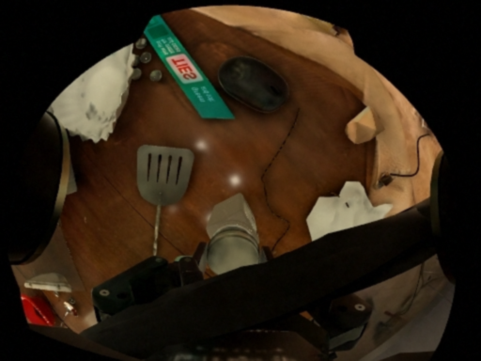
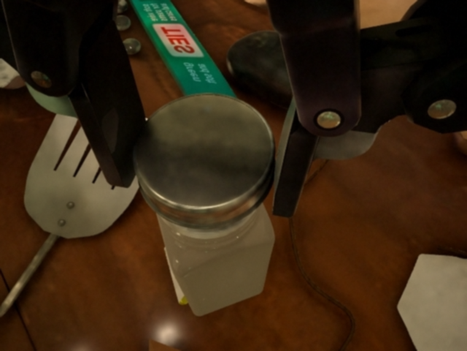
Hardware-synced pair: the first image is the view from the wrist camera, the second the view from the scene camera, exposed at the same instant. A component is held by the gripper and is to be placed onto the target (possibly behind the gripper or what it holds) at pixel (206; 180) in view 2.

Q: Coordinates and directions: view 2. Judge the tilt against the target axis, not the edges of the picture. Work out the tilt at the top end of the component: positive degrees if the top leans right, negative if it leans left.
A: -1.5°
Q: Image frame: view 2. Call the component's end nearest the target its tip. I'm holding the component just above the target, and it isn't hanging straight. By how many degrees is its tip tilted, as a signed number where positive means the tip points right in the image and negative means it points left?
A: 1.5°
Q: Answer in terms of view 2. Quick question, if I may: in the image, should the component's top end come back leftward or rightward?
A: It should come back 1.5° rightward.
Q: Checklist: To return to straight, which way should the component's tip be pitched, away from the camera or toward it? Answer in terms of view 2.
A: The tip should be pitched 2.1° toward the camera.
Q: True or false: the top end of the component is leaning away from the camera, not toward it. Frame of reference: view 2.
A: False
